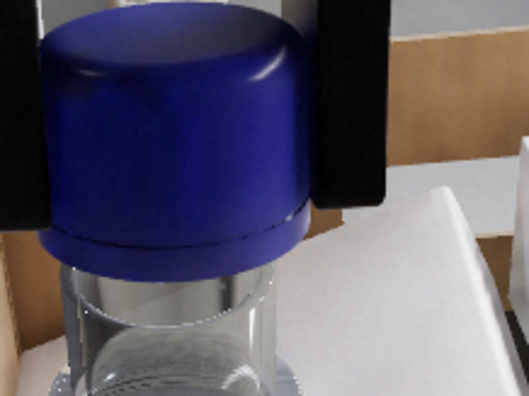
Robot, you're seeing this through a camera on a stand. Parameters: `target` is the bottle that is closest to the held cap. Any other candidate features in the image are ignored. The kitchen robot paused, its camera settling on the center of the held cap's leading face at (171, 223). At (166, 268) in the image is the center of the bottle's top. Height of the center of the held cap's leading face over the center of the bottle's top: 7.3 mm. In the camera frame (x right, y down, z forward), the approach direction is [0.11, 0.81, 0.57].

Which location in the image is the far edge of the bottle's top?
(163, 208)
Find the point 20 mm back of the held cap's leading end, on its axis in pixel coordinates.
(164, 51)
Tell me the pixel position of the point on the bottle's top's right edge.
(276, 262)
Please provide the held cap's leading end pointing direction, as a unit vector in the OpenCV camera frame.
[0.09, 0.90, 0.44]
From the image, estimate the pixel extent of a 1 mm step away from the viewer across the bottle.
5.0
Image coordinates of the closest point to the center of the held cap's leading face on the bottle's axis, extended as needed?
(163, 216)
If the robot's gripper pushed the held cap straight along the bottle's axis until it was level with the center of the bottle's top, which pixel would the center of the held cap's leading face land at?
(173, 275)
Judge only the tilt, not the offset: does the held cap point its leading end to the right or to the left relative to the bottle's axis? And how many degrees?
Left, 0.6°
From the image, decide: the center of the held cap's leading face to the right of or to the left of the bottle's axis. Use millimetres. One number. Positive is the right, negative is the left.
0.8
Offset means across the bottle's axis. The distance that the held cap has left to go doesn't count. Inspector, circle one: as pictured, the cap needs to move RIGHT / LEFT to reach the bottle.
Left
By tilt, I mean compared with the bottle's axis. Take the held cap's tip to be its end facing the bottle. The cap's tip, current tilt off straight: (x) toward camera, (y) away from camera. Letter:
x
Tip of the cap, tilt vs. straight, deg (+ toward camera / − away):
9.5°
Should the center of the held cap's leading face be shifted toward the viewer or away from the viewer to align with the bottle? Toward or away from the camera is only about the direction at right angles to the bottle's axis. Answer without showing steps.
Away
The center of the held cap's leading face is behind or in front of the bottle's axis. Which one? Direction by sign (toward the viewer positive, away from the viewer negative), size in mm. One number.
1.5
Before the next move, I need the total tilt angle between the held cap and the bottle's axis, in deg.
9.5°
